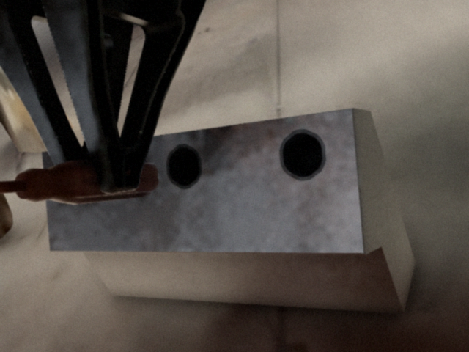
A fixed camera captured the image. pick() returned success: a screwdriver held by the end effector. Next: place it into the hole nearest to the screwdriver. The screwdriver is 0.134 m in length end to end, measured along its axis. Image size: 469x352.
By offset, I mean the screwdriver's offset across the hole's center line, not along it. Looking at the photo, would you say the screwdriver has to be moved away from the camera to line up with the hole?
No
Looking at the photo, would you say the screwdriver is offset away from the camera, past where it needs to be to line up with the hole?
Yes
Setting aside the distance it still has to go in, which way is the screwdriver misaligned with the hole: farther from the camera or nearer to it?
Farther
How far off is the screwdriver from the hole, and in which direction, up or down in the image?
3 mm down
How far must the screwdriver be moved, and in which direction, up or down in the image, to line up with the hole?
3 mm up
